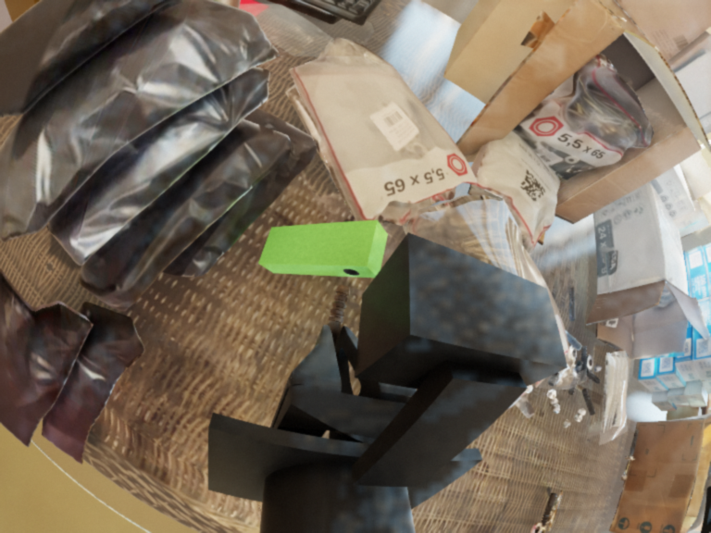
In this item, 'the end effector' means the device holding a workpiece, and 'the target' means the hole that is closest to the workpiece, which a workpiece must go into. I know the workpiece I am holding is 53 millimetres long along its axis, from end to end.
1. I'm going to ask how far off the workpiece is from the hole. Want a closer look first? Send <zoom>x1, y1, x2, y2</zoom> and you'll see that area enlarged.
<zoom>300, 260, 400, 360</zoom>
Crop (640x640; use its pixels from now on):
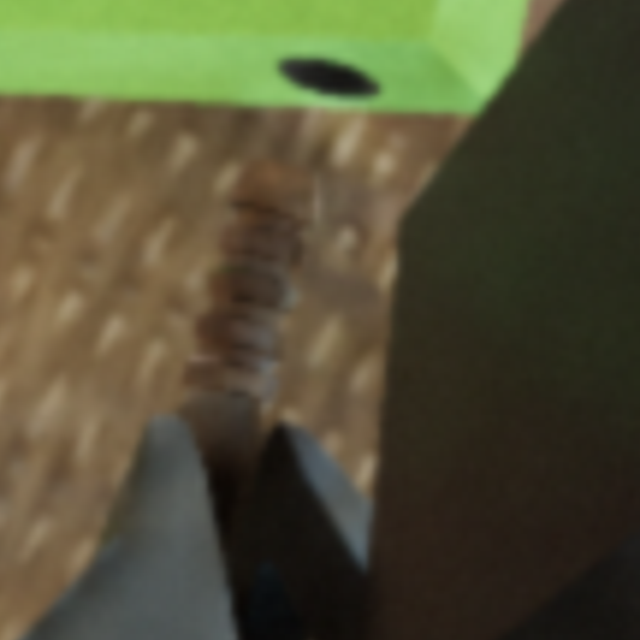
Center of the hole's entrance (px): (328, 78)
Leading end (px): (282, 166)
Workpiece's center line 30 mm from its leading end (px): (212, 455)
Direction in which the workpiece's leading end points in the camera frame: [0.23, -0.94, 0.26]
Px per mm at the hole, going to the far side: 3.1

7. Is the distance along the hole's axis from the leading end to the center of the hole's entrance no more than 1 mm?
No
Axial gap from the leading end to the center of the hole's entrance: 1.36 cm
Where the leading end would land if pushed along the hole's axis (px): (313, 43)
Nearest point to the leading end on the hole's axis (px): (299, 196)

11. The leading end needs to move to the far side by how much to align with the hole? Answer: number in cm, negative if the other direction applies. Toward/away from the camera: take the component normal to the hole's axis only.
0.95

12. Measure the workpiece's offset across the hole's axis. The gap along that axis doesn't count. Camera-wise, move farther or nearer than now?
Farther

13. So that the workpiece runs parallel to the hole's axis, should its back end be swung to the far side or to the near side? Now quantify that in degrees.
Near side, 5.4°

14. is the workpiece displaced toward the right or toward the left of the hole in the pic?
toward the left

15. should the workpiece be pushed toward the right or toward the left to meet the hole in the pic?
toward the right
